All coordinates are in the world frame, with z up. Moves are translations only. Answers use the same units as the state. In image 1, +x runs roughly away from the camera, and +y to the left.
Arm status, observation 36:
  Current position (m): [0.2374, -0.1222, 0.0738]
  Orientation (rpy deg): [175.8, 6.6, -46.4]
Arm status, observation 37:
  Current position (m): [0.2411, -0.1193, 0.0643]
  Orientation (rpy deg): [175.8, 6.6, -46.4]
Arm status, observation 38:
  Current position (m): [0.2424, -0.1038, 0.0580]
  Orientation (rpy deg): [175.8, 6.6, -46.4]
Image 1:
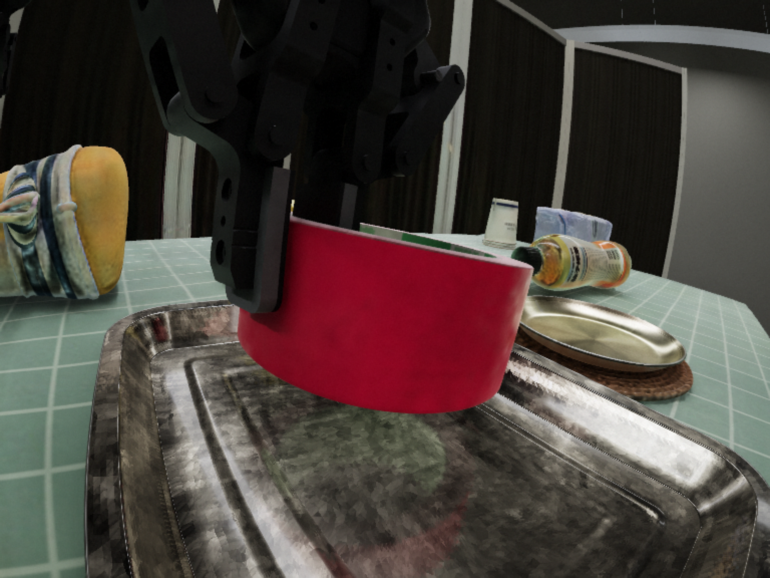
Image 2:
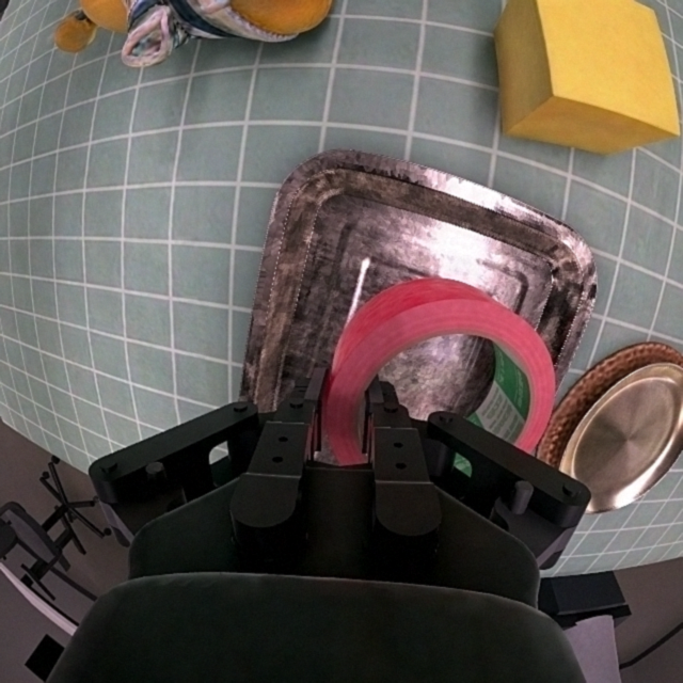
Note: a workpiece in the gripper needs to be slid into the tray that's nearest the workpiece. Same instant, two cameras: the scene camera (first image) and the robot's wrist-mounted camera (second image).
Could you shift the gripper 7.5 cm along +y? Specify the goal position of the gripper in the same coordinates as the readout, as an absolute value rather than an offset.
[0.2424, -0.0288, 0.0580]
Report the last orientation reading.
[175.8, 6.6, -46.4]
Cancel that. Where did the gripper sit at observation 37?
[0.2411, -0.1193, 0.0643]
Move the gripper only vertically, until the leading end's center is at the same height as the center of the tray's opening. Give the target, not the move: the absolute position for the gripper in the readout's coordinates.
[0.2424, -0.1038, 0.0471]
